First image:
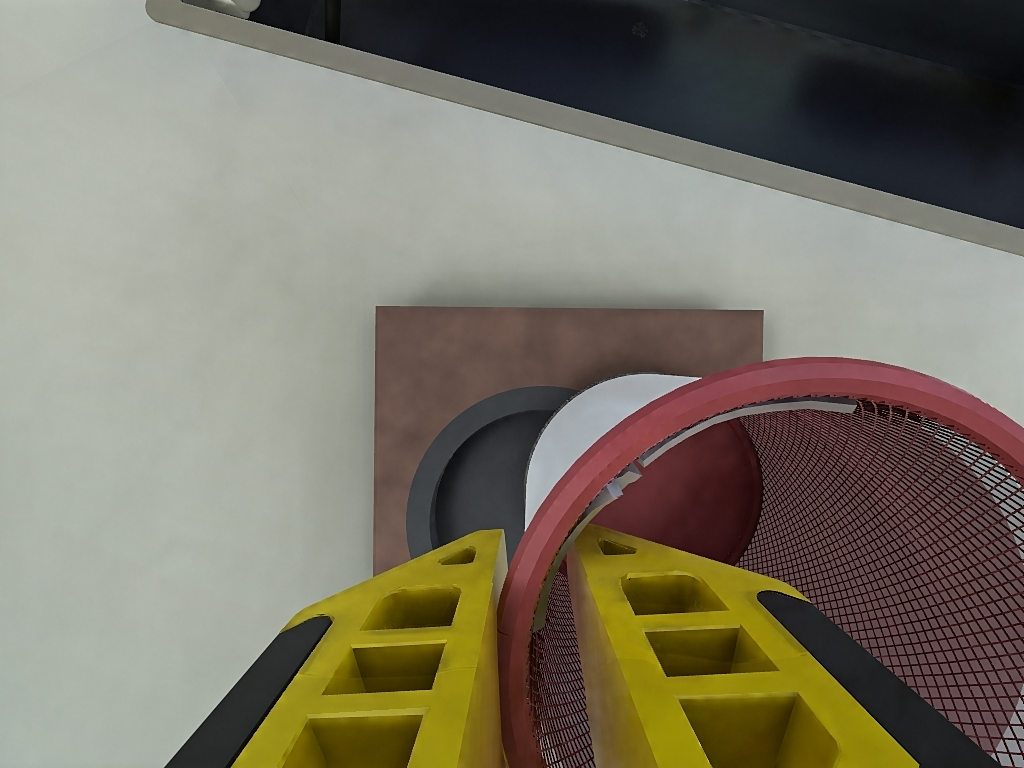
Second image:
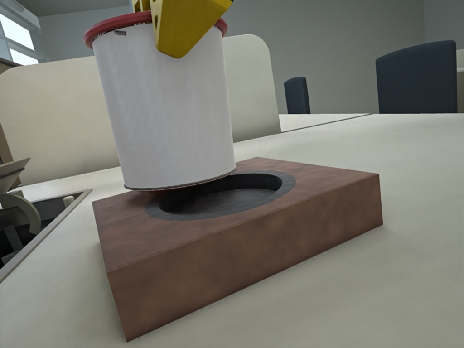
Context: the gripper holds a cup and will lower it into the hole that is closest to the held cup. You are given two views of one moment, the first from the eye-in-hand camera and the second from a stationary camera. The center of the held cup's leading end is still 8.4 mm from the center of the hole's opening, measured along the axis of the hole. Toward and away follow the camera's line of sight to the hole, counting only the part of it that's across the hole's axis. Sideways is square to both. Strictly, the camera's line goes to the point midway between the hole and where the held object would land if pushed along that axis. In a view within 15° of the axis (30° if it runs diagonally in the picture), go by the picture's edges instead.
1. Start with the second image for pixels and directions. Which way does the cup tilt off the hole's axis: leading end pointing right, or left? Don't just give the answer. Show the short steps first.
Leading end at (182, 177)
50 mm back along its center line: (170, 107)
If it were straight, that would be at (166, 107)
The difference has a component of 3.7 px right
At about 1.47 px/mm, that's 3.7 / 1.47 = 2.5 mm
Its rear end leans asin(2.5 / 50) = 3° that way, so its leading end points left
Answer: left
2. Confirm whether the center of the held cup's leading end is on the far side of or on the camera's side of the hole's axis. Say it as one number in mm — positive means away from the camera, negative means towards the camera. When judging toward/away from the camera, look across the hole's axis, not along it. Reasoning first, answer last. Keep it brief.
The second image: leading end at (182, 177), hole at (220, 190)
The first image: leading end at (643, 490), hole at (543, 523)
Let g be the gap along the axis, d the offset away from the second image's camera, and s the offset to the right in the second image
s ≈ -23.7 mm
In the second image it looks 14.7 mm out along the axis: 0.97 g + 0.26 d + 0.02 s = 14.7
In the first image it looks 34.7 mm across the axis (right is positive): 0.89 d - 0.46 s = 34.7
Solving: g = 8.5 mm, d = 26.7 mm
Answer: +26.7
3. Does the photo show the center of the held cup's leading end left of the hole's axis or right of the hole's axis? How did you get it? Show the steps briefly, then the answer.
Leading end at (182, 177), hole at (220, 190)
Gap along the axis ≈ 8.4 mm
Pushed straight in, it lands at (184, 188)
Its miss has a component of 34.6 px left
Scale that way ≈ 1.46 px/mm
Offset = 34.6 / 1.46 = 23.7 mm
Answer: left
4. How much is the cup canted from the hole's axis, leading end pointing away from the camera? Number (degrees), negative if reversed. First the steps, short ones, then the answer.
If it were straight, the cup would be seen about 79° from end-on
It's seen about 80° from end-on
Its rear end leans 80 - 79 = 1° away from the camera, so its leading end points towards the camera
Answer: -1
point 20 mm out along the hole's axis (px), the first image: (545, 542)
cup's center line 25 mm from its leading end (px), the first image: (664, 514)
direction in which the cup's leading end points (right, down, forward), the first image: [0.01, -0.07, 1.00]
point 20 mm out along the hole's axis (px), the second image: (214, 160)
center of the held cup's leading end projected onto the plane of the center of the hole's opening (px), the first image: (637, 485)
